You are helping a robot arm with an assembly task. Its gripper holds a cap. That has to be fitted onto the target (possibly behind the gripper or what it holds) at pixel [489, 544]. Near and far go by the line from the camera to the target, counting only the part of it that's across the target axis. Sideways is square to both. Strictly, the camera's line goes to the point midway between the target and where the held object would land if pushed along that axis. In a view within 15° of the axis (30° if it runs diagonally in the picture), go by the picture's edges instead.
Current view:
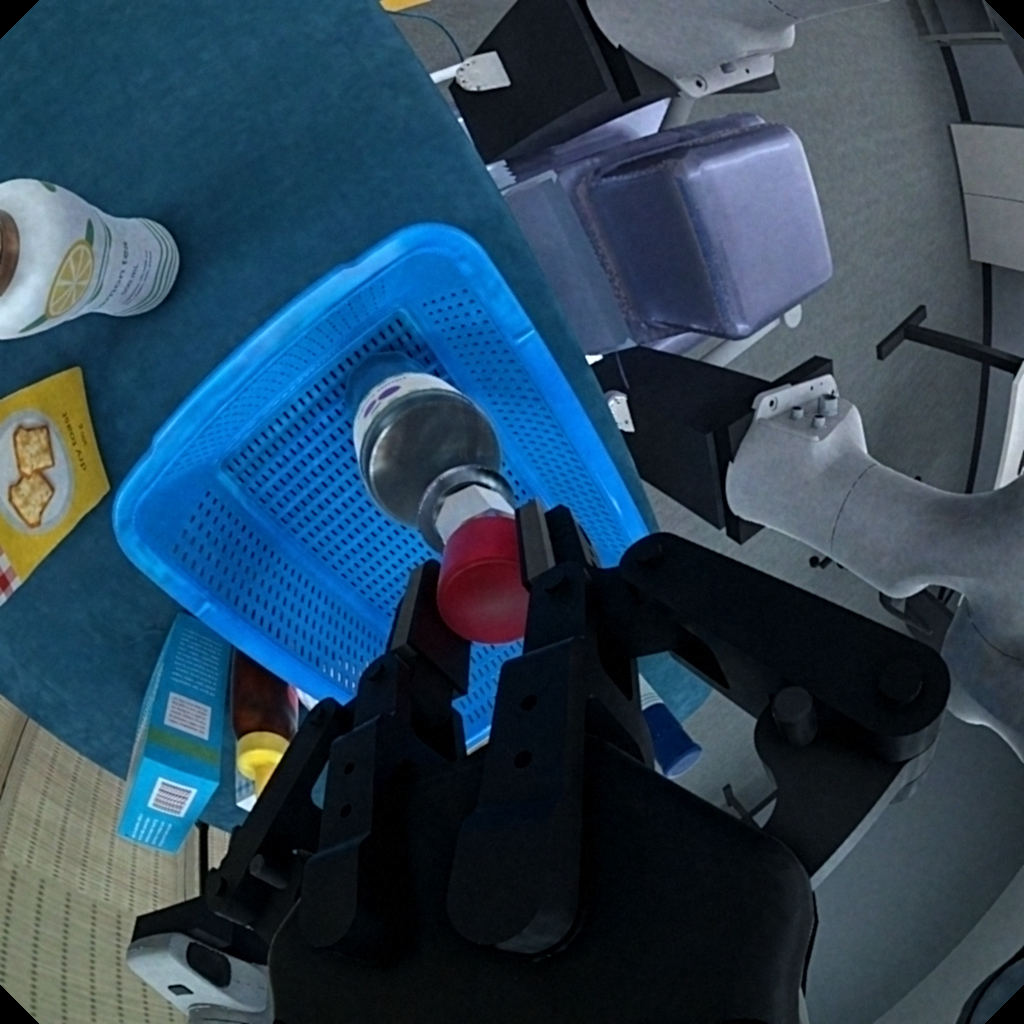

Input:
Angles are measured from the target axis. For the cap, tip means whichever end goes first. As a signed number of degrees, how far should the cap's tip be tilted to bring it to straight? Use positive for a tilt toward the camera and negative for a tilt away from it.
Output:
+9°
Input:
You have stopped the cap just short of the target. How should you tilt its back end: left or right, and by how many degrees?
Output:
Right, 17°
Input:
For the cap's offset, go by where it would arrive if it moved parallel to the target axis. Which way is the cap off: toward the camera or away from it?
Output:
Away from the camera, 1.9 mm.
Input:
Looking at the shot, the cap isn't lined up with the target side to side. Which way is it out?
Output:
Left
